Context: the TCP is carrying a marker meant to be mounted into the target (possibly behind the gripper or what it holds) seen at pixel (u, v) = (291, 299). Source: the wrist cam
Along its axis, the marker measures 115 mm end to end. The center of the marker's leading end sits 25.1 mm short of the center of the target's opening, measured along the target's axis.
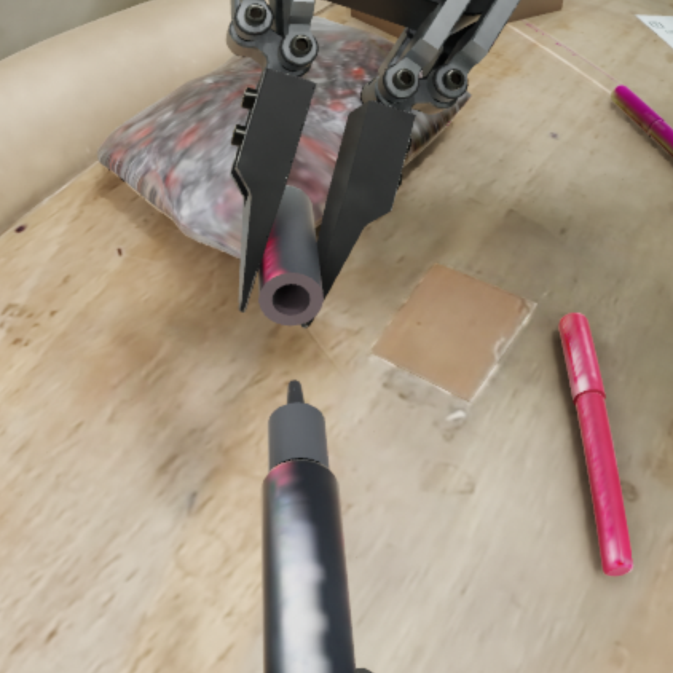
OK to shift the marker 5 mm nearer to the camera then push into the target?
Yes. It's already straight, so go ahead.
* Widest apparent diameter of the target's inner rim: 38 px
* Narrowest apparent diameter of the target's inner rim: 31 px
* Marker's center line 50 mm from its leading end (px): (304, 578)
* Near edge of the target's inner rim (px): (290, 283)
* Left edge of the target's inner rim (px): (271, 300)
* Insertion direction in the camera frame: [-0.04, -0.69, 0.72]
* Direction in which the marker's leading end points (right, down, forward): [-0.03, -0.68, 0.73]
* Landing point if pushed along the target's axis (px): (290, 315)
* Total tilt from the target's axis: 1 deg
